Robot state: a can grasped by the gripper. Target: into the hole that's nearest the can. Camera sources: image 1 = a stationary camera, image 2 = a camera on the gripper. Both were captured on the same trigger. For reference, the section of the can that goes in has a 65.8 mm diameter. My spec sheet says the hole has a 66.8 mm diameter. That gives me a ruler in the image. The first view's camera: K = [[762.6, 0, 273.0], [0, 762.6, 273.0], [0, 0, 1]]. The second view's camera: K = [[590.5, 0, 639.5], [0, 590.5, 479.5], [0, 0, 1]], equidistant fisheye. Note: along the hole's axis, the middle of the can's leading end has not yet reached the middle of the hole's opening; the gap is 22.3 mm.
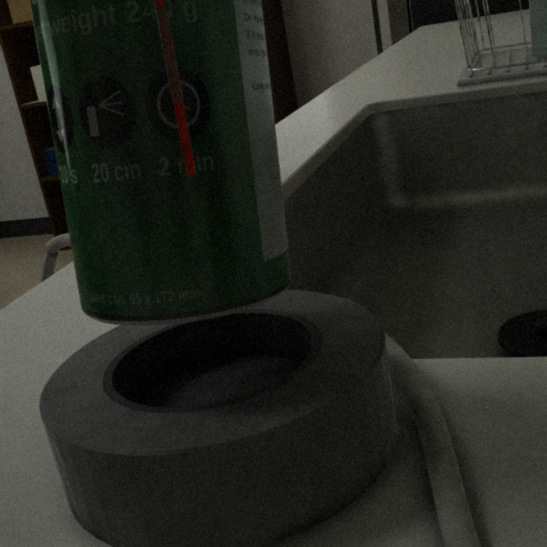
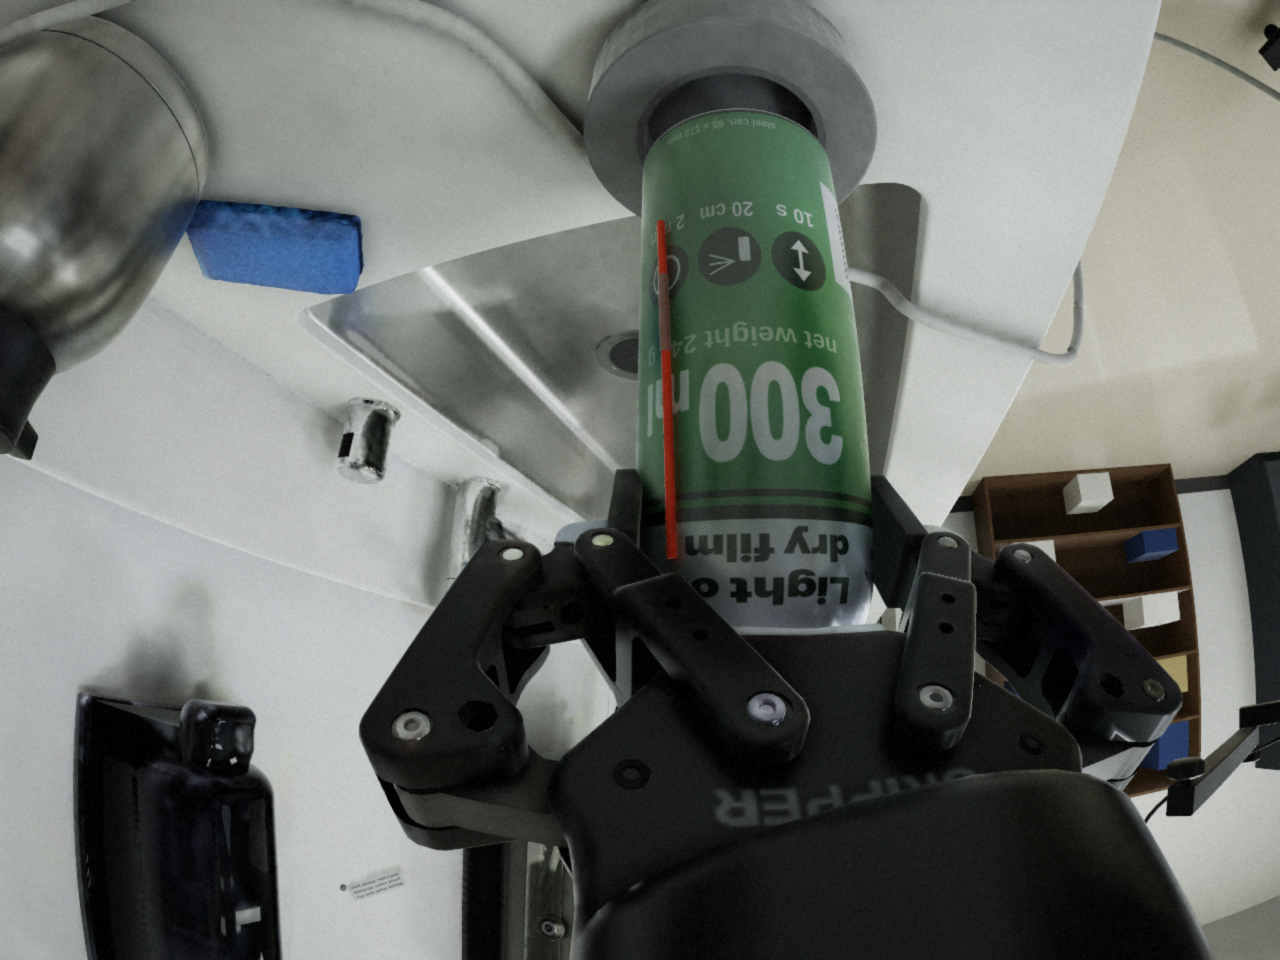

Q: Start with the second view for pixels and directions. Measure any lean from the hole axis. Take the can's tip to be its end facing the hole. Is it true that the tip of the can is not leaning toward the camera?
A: No
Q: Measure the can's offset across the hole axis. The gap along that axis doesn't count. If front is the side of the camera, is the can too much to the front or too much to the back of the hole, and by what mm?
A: Too much to the front, 5 mm.
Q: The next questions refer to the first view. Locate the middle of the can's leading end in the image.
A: [189, 298]
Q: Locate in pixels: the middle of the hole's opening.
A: [212, 354]
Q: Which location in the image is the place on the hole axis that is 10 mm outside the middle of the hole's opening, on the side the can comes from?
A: [206, 327]
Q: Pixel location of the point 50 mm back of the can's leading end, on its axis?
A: [166, 139]
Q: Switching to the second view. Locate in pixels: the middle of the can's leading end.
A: [736, 170]
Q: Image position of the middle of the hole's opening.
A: [731, 144]
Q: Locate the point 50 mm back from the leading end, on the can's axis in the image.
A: [745, 287]
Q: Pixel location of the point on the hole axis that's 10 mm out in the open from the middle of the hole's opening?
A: [732, 159]
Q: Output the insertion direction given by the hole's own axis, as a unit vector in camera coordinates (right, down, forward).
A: [0.05, -0.94, 0.34]
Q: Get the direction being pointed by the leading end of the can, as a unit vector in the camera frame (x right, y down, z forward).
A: [0.02, -0.98, 0.21]
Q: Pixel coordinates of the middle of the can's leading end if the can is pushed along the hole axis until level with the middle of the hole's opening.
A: [732, 134]
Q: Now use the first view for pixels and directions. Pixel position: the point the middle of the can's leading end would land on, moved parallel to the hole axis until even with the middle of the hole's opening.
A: [203, 361]
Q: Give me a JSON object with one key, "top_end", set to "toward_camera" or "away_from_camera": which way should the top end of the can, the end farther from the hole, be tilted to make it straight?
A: {"top_end": "toward_camera"}
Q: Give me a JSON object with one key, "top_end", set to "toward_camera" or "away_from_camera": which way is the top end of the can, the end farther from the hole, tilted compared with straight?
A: {"top_end": "away_from_camera"}
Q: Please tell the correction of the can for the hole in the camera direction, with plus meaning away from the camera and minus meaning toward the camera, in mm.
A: +4 mm
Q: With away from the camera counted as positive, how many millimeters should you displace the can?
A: 4 mm
